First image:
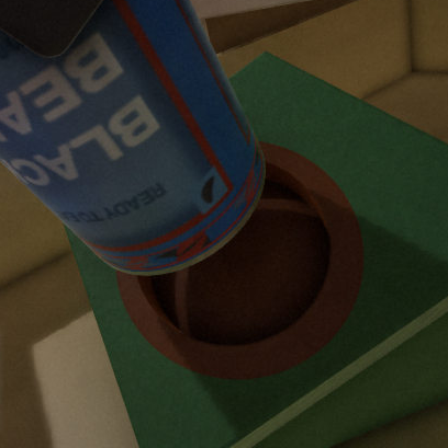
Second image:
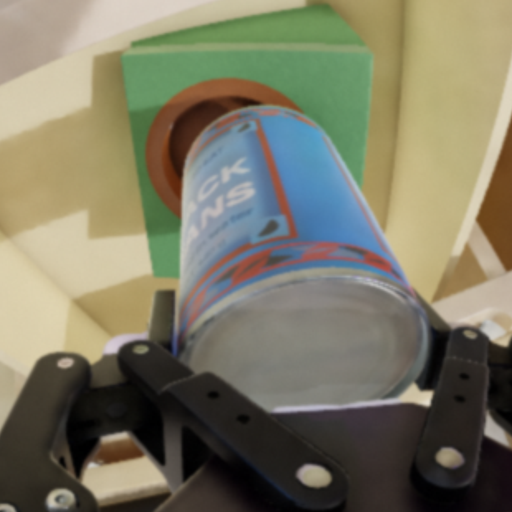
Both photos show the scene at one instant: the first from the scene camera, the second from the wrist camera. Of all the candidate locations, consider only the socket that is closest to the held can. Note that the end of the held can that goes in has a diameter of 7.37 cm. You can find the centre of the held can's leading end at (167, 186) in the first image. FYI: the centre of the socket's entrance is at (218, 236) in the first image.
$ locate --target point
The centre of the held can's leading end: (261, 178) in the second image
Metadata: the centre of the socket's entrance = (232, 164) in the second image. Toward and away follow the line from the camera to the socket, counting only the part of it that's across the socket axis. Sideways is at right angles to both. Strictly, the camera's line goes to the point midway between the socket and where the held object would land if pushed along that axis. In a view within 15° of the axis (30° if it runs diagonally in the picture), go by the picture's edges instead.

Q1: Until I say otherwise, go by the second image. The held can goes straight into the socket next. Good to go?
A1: No. Swing the held can's back end 10° left, pivoting on its leading end. Move the held can 15.7 mm left and 7.0 mm away from the camera. Then guide it straight in.
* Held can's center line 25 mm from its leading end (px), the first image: (135, 141)
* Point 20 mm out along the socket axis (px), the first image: (201, 213)
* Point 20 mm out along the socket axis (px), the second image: (227, 182)
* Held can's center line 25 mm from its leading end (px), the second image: (269, 206)
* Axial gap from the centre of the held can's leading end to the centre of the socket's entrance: 22.5 mm
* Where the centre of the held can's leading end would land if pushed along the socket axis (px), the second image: (264, 158)
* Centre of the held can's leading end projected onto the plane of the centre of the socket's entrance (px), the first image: (188, 212)
